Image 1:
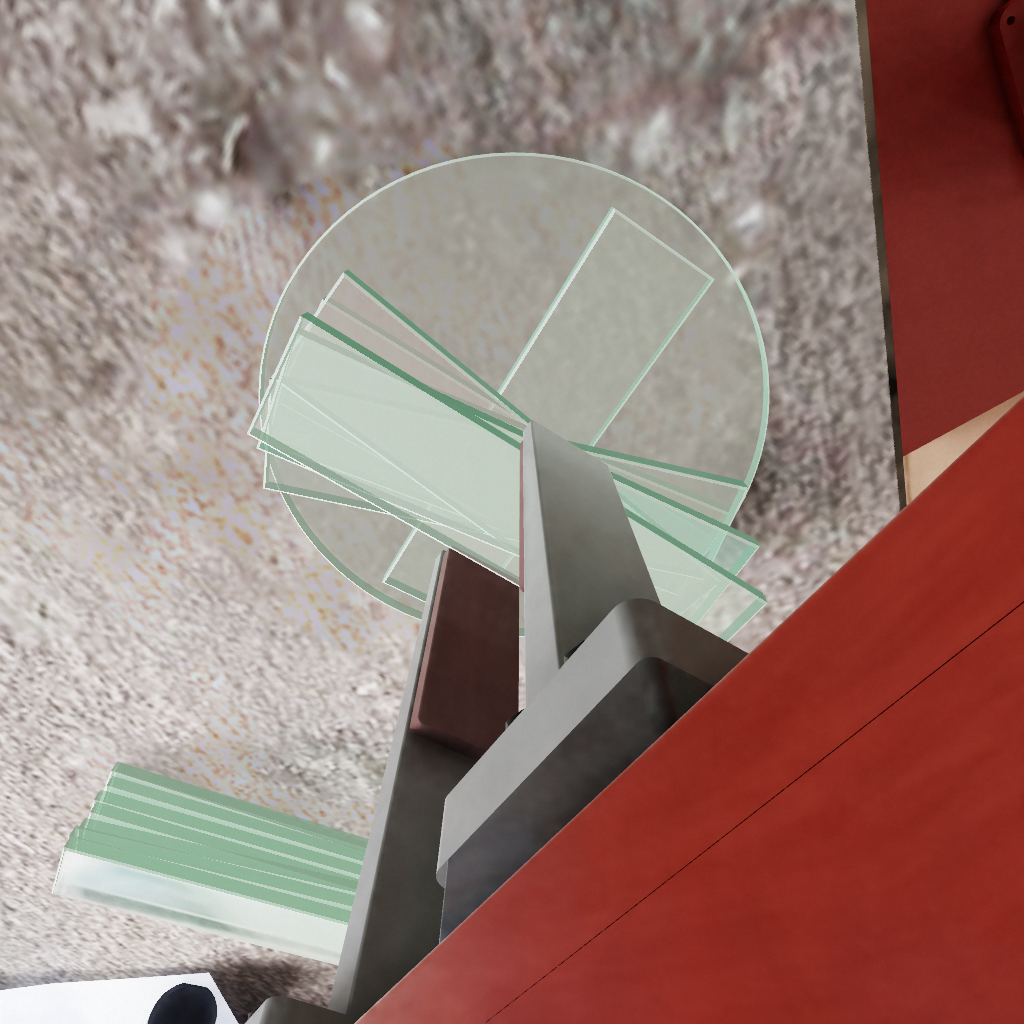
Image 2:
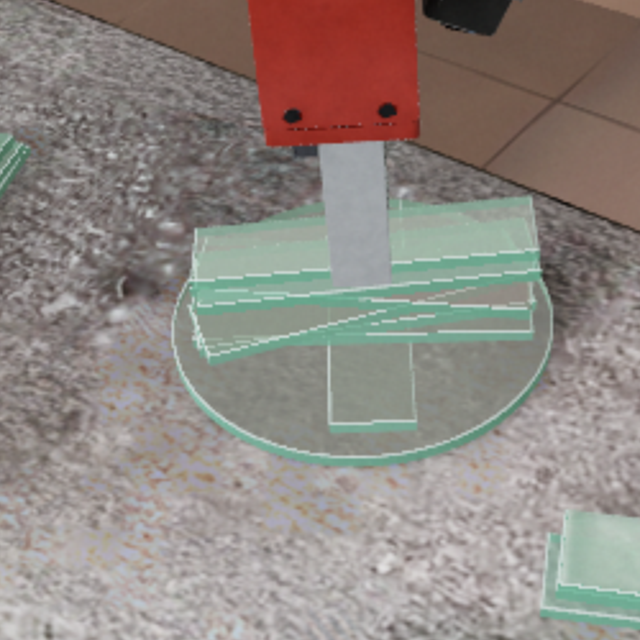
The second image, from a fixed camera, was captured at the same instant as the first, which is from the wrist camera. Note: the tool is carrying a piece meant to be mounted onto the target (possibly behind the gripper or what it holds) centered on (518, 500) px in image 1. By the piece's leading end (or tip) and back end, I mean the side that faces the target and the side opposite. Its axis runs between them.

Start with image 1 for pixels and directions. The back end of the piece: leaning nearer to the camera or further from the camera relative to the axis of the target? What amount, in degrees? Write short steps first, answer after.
Leading end at (518,513)
10 mm back along its center line: (516,534)
If it were straight, that would be at (519,535)
The difference has a component of 1.3 px nearer to the camera
At about 3.93 px/mm, that's 1.3 / 3.93 = 0.3 mm
Its back end leans asin(0.3 / 10) = 2° that way, so its leading end points further from the camera
Answer: 2° nearer
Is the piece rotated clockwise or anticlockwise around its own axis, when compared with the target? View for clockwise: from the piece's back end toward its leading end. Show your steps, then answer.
Across its leading end, its midline runs from (280,372) to (721,633)
Matched to the target, that would run from (270,397) to (737,615)
So it's rolled about 6° clockwise
Answer: Clockwise
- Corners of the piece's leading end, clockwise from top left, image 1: (307,311), (762,592), (683,670), (255,427)
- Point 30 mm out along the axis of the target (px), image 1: (520,570)
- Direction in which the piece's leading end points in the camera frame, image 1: [0.06, -0.45, 0.89]
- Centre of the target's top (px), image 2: (362,261)
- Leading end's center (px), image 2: (361,248)
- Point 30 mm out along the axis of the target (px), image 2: (358,195)
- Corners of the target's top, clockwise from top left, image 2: (192,252), (525,215), (542,270), (195,307)
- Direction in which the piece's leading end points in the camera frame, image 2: [0.20, 0.76, 0.62]
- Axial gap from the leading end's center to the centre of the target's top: 6.3 mm
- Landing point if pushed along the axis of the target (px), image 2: (362,261)
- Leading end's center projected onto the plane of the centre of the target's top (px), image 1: (518,500)
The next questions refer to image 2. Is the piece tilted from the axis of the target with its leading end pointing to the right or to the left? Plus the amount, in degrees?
4° right
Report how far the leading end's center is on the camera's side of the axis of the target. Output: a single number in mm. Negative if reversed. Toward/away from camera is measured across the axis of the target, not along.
0.1
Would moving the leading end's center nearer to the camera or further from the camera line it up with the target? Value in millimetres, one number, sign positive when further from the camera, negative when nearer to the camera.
0.1
